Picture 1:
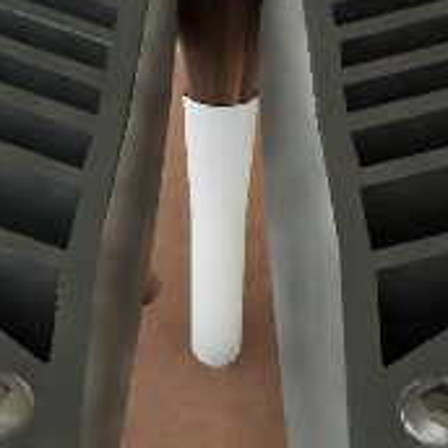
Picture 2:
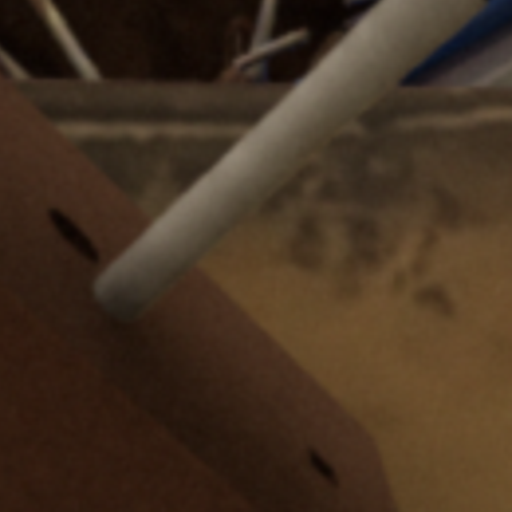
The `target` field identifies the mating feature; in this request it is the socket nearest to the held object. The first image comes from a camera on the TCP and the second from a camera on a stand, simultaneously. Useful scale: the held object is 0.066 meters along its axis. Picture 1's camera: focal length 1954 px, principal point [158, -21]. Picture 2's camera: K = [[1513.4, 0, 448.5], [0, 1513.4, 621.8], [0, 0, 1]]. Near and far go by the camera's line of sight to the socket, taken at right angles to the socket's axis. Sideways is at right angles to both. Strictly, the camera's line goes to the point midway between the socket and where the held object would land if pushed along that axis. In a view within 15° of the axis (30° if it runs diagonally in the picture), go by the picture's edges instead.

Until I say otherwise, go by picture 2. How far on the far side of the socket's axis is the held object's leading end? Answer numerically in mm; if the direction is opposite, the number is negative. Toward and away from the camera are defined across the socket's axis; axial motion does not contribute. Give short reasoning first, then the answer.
Picture 2: leading end at [112, 302], socket at [74, 235]
Picture 1: leading end at [216, 345], socket at [129, 285]
Let g be the gap along the axis, d the offset away from picture 2's camera, and s the offset downward in picture 2
s ≈ 6.3 mm
In picture 2 it looks -1.6 mm out along the axis: 0.96 g + 0.26 d - 0.01 s = -1.6
In picture 1 it looks -6.1 mm out along the axis: 0.62 g + 0.78 d + 0.13 s = -6.1
Solving: g = 1.0 mm, d = -9.7 mm
=> -9.7
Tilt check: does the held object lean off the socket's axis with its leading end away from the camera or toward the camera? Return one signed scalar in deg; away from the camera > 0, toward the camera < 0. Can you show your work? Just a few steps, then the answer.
If it were straight, the held object would be seen about 74° from end-on
It's seen about 67° from end-on
Its tail end leans 74 - 67 = 7° toward the camera, so its leading end points away from the camera
=> 7
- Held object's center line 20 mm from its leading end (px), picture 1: [217, 230]
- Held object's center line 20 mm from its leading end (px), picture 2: [278, 146]
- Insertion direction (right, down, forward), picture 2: [-0.76, 0.60, 0.24]
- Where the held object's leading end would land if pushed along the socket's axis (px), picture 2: [104, 310]
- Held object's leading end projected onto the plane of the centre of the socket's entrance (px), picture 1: [216, 352]
